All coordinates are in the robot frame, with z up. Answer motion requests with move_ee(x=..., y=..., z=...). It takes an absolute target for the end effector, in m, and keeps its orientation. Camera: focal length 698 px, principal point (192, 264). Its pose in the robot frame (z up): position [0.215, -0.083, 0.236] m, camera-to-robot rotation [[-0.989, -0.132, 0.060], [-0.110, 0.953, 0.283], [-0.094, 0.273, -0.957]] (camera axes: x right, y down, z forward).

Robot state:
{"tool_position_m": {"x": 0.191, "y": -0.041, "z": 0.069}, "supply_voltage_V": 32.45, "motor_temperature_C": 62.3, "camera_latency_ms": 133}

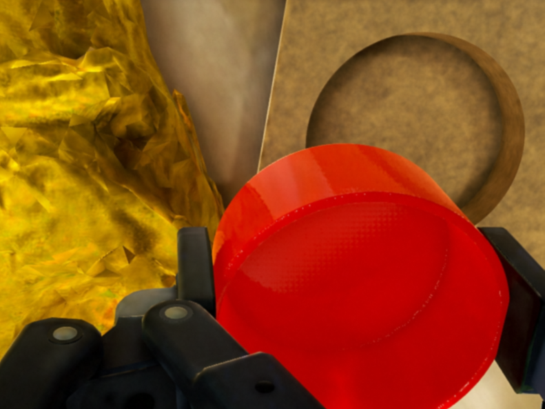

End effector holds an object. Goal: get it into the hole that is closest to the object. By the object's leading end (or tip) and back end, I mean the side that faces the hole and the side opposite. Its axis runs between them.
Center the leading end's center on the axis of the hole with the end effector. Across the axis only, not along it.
move_ee(x=0.168, y=-0.068, z=0.069)

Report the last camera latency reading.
133 ms
